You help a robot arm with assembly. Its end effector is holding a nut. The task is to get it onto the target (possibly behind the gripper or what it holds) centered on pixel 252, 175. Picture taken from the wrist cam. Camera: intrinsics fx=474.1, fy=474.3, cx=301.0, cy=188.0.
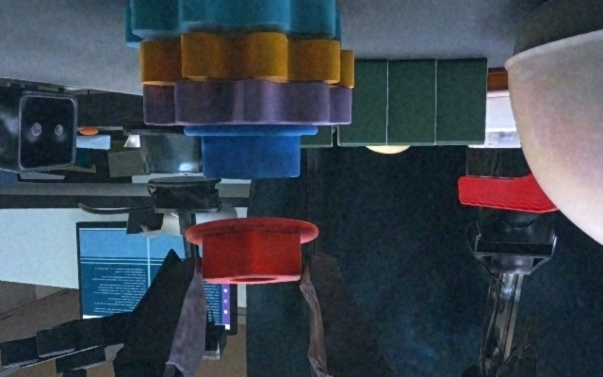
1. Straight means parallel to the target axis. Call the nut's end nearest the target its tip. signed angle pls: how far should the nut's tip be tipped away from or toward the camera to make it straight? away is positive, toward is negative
-21°
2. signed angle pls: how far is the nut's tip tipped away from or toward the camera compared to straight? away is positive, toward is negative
+21°
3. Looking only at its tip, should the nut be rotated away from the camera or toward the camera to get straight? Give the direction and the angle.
Toward the camera, 21°
